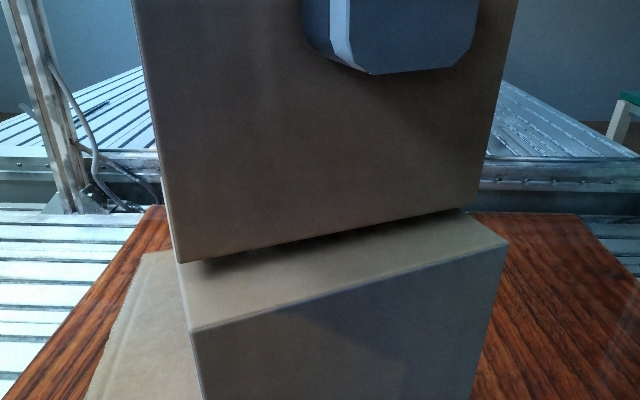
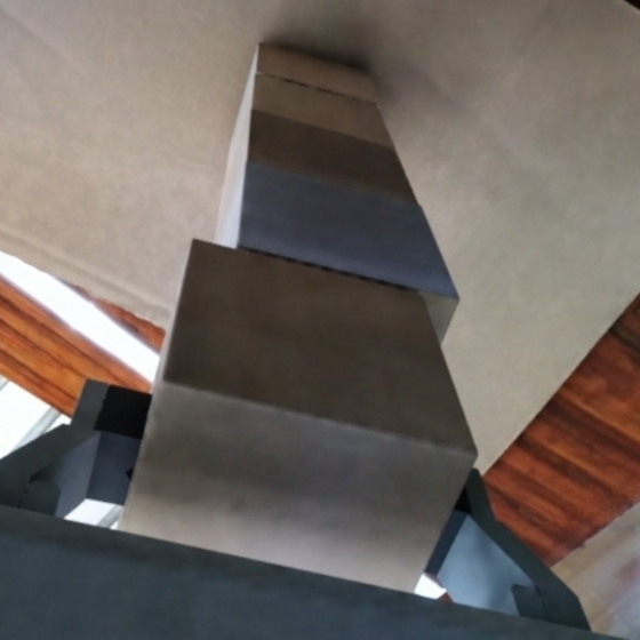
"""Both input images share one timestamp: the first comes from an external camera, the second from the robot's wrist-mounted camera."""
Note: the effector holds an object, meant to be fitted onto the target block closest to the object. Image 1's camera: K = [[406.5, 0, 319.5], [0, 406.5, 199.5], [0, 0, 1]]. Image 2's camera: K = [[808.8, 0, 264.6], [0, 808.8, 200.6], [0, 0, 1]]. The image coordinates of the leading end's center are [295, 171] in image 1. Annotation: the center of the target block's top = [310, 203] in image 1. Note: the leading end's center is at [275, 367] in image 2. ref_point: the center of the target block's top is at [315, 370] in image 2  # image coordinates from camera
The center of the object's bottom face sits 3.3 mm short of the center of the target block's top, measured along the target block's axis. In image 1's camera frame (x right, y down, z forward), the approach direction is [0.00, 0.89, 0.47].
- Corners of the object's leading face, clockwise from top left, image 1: [157, 145], [352, 125], [476, 205], [177, 266]
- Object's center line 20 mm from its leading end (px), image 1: [294, 88]
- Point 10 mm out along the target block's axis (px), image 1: [309, 162]
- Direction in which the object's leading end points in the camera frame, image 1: [-0.02, 0.89, 0.46]
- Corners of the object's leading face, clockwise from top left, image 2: [191, 236], [423, 294], [348, 481], [138, 434]
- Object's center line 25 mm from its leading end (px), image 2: [276, 429]
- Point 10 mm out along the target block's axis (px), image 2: [317, 394]
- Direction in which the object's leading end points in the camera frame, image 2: [0.00, -0.38, 0.93]
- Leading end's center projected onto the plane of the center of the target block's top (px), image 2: [275, 359]
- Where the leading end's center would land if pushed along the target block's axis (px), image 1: [295, 183]
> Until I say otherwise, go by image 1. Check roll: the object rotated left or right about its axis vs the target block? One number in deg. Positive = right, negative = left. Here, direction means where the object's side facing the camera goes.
-1
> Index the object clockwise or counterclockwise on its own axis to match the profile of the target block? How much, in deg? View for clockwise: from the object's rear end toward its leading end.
1° counterclockwise
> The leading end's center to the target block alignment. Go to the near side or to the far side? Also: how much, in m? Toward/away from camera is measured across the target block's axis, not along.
0.0105 m to the near side
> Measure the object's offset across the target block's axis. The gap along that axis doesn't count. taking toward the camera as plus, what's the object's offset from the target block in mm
-10.5 mm
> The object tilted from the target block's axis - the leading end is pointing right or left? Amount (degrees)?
1° left
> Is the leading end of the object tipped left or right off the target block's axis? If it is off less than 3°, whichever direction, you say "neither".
neither
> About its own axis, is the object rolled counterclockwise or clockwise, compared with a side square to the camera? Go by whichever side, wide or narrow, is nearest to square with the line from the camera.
Counterclockwise
